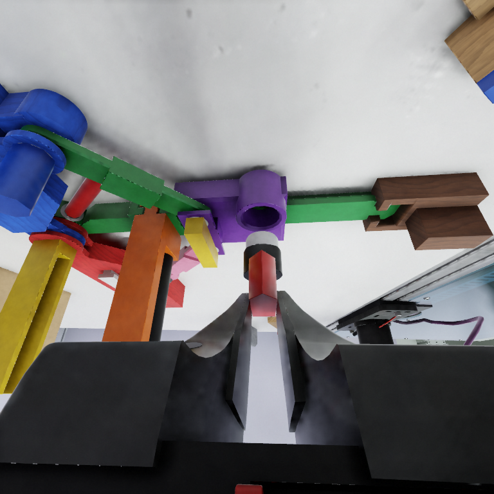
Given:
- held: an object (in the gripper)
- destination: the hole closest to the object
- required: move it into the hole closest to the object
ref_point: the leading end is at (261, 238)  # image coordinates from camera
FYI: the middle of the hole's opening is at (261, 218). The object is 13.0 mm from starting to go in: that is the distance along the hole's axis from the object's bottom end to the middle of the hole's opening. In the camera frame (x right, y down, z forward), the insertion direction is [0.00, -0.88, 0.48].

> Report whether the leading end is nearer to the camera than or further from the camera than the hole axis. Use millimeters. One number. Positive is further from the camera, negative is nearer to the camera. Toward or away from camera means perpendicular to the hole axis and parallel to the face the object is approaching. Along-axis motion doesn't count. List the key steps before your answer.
Leading end at (261, 238), hole at (261, 218)
Gap along the axis ≈ 13.0 mm
Pushed straight in, it lands at (261, 221)
Its miss has a component of 3.1 px further from the camera
Scale that way ≈ 0.84 px/mm
Offset = 3.1 / 0.84 = 3.7 mm
Answer: 3.7
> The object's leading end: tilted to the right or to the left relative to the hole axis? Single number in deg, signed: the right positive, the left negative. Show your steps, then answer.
Leading end at (261, 238)
30 mm back along its center line: (262, 281)
If it were straight, that would be at (263, 281)
The difference has a component of 0.2 px to the left
At about 1.67 px/mm, that's 0.2 / 1.67 = 0.1 mm
Its tail end leans asin(0.1 / 30) = 0° that way
Answer: 0
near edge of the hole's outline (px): (260, 206)
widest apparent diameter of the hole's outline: 40 px
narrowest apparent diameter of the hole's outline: 23 px
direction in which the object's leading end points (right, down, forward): [0.01, -0.88, 0.47]
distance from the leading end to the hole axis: 3.7 mm
